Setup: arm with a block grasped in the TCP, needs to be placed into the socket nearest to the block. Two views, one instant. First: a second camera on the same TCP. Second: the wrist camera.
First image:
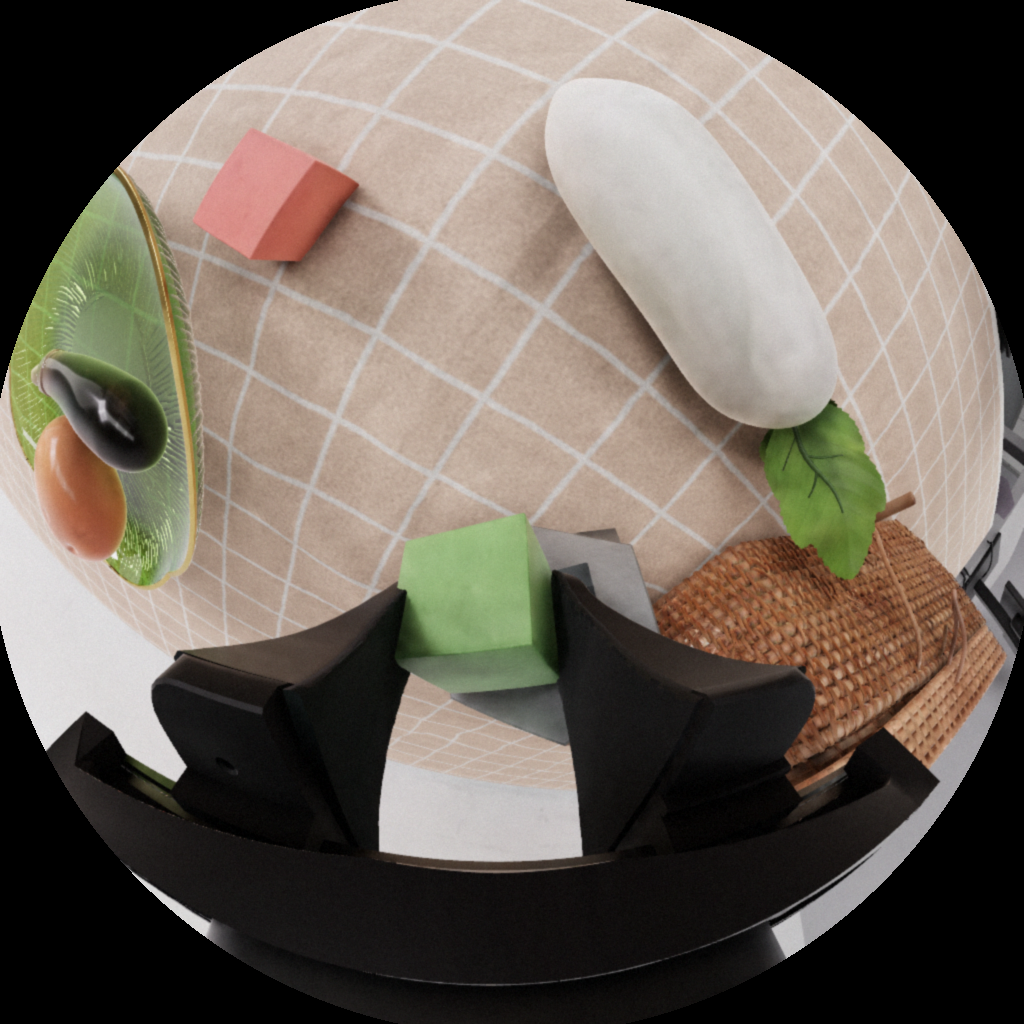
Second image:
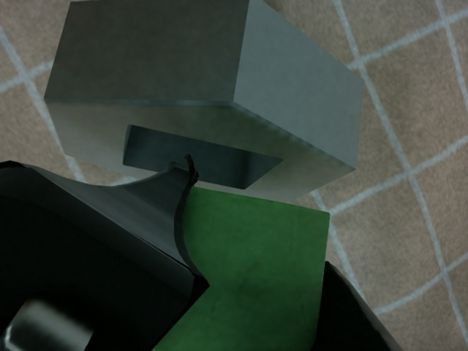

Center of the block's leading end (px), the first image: (504, 636)
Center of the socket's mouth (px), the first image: (544, 622)
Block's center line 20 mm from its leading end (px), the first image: (479, 610)
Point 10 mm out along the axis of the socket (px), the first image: (537, 613)
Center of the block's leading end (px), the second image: (236, 201)
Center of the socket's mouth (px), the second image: (194, 162)
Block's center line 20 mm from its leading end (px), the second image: (223, 283)
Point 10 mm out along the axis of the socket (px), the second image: (188, 199)
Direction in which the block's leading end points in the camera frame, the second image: [0.15, -0.97, 0.19]
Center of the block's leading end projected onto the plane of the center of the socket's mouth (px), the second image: (241, 166)
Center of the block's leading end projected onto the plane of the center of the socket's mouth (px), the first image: (513, 644)

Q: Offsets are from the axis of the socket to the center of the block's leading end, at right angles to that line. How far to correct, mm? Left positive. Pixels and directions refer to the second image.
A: 11.9 mm

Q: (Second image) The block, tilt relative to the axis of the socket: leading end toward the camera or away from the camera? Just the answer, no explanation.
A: Toward

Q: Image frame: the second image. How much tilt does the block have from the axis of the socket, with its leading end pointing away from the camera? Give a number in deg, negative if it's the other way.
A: -5

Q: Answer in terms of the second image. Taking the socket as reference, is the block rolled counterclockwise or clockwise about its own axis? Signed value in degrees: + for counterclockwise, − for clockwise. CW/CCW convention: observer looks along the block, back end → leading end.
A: -3

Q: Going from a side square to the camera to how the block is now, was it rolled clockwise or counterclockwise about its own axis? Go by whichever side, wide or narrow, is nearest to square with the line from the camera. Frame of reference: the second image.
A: Clockwise

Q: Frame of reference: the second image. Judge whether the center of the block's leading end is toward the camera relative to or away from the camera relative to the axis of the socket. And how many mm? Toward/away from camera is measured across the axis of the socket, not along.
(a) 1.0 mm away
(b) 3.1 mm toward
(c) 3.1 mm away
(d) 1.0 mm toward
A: b

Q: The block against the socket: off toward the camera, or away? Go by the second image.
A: toward the camera
